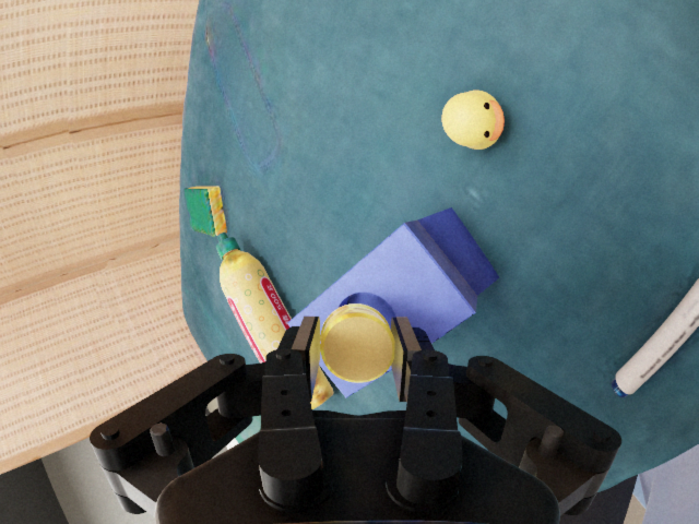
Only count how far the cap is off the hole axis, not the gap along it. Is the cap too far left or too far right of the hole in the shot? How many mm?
Right, 2 mm
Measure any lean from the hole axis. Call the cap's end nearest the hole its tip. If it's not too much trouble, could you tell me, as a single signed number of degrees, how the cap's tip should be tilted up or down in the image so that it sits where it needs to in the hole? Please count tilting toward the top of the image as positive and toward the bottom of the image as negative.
+9°
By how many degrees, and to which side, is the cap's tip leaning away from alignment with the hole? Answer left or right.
21 degrees, left
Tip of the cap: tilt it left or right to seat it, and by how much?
Right by 21°
